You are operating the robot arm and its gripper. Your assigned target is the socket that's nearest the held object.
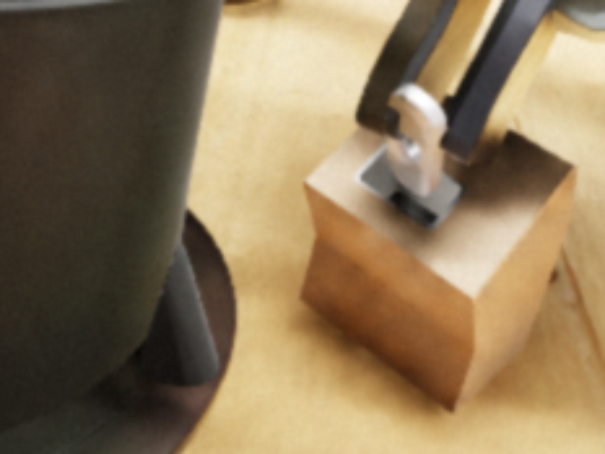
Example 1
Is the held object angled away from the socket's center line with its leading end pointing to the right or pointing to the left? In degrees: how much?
6° left

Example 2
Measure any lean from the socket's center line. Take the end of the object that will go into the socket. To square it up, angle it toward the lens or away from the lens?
Toward the lens

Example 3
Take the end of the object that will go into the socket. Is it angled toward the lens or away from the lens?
Away from the lens

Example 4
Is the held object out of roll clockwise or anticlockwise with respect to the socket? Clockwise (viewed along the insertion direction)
clockwise

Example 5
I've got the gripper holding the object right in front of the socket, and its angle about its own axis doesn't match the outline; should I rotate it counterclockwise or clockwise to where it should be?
Rotate it 5° counterclockwise.

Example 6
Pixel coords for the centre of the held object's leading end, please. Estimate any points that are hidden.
(412, 182)

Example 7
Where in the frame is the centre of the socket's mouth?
(409, 183)

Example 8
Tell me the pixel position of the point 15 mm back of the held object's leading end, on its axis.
(416, 131)

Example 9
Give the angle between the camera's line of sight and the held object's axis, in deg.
31

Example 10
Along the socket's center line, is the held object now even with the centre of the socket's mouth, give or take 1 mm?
yes

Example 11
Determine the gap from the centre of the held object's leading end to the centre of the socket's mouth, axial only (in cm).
0.1

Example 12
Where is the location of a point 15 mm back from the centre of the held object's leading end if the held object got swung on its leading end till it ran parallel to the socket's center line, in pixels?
(406, 127)

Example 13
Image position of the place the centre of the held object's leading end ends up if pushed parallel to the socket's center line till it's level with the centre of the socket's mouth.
(412, 184)

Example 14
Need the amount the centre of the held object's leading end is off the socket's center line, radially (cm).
0.0
